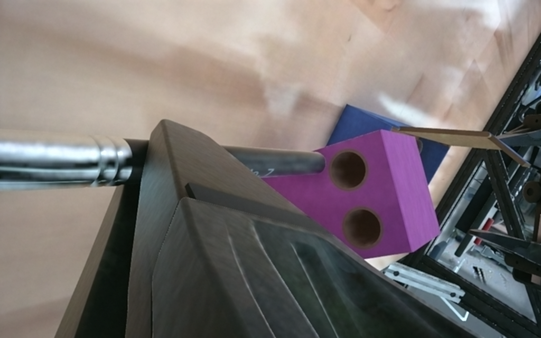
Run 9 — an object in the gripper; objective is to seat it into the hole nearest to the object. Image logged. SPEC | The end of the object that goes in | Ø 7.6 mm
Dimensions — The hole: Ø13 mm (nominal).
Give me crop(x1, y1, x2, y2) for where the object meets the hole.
crop(270, 120, 400, 250)
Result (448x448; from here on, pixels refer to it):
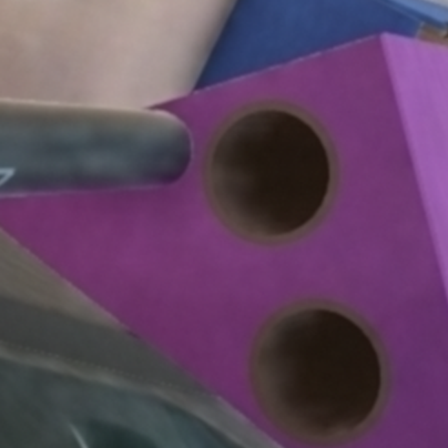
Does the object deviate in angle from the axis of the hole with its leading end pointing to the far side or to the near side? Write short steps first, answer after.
If it were straight, the object would be seen about 26° from end-on
It's seen about 24° from end-on
Its tail end leans 26 - 24 = 2° to the near side, so its leading end points to the far side
=> Far side
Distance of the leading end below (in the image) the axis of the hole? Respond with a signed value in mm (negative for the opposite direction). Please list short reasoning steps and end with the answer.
Leading end at (165, 149), hole at (268, 172)
Gap along the axis ≈ 17.4 mm
Pushed straight in, it lands at (238, 150)
Its miss has a component of 23.1 px toward the top of the picture
Scale that way ≈ 9.62 px/mm
Offset = 23.1 / 9.62 = 2.4 mm
=> -2.4
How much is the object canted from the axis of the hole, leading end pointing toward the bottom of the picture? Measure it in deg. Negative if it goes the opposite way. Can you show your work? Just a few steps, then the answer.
Leading end at (165, 149)
20 mm back along its center line: (66, 148)
If it were straight, that would be at (60, 148)
The difference has a component of 0.1 px toward the top of the picture
At about 12.02 px/mm, that's 0.1 / 12.02 = 0.0 mm
Its tail end leans asin(0.0 / 20) = 0° that way
=> 0
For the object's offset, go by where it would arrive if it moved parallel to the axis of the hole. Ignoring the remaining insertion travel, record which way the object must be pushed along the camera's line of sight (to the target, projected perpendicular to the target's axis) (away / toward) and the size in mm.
Toward, 3.3 mm
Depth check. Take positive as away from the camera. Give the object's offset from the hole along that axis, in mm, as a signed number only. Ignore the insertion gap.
+3.3
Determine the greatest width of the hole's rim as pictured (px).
126 px
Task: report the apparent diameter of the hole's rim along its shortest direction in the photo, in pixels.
118 px
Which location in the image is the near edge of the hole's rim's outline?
(329, 172)
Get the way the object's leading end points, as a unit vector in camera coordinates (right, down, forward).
[0.51, -0.01, 0.86]
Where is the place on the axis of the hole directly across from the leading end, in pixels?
(198, 174)
